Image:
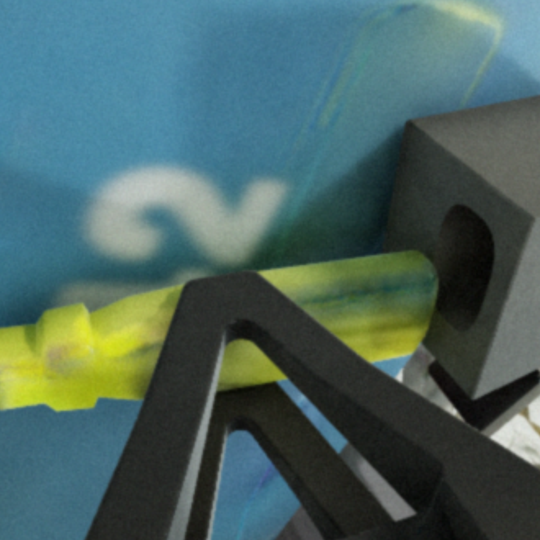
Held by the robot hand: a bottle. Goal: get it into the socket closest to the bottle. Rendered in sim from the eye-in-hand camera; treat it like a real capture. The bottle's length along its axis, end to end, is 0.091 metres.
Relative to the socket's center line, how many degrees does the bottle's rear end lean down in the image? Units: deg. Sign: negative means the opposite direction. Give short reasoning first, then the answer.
Leading end at [422, 301]
50 mm back along its center line: [209, 335]
If it were straight, that would be at [223, 374]
The difference has a component of 41.5 px up in the image
At about 4.95 px/mm, that's 41.5 / 4.95 = 8.4 mm
Its rear end leans asin(8.4 / 50) = 10° that way, so its leading end points down in the image
Answer: -10

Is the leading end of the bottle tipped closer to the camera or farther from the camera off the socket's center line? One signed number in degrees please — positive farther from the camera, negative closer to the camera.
-5

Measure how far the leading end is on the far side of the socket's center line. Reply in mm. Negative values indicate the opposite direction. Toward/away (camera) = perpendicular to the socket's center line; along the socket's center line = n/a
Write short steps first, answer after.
Leading end at [422, 301], socket at [459, 270]
Gap along the axis ≈ 2.0 mm
Pushed straight in, it lands at [429, 299]
Its miss has a component of 38.4 px farther from the camera
Scale that way ≈ 2.51 px/mm
Offset = 38.4 / 2.51 = 15.3 mm
Answer: 15.3
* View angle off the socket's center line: 53°
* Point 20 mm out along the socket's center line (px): [384, 296]
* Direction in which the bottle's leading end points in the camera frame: [0.92, -0.11, 0.38]
